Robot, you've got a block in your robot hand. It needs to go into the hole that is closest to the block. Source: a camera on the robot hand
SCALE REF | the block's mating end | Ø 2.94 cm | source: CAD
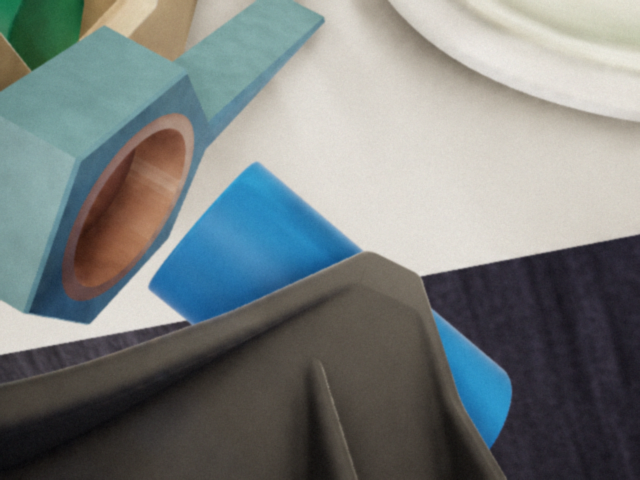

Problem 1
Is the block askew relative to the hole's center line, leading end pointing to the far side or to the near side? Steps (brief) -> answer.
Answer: Leading end at (202, 223)
10 mm back along its center line: (246, 259)
If it were straight, that would be at (251, 250)
The difference has a component of 2.0 px to the far side
At about 1.01 px/mm, that's 2.0 / 1.01 = 2.0 mm
Its rear end leans asin(2.0 / 10) = 12° that way, so its leading end points to the near side
Answer: Near side

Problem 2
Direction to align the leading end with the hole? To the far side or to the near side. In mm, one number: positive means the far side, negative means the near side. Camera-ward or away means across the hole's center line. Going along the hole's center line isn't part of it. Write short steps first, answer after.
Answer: Leading end at (202, 223), hole at (134, 208)
Gap along the axis ≈ 11.1 mm
Pushed straight in, it lands at (149, 193)
Its miss has a component of 4.8 px to the far side
Scale that way ≈ 2.1 px/mm
Offset = 4.8 / 2.1 = 2.3 mm
Answer: -2.3

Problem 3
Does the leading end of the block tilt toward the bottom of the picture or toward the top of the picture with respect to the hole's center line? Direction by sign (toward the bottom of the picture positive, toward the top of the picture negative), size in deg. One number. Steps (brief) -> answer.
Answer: Leading end at (202, 223)
10 mm back along its center line: (246, 259)
If it were straight, that would be at (251, 250)
The difference has a component of 9.9 px toward the bottom of the picture
At about 5.67 px/mm, that's 9.9 / 5.67 = 1.7 mm
Its rear end leans asin(1.7 / 10) = 10° that way, so its leading end points toward the top of the picture
Answer: -10
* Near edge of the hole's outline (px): (100, 191)
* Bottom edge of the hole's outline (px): (87, 286)
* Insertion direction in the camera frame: [-0.87, -0.49, 0.09]
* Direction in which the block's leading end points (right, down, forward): [-0.76, -0.64, -0.09]
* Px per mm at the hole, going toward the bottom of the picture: 5.8
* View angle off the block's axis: 86°
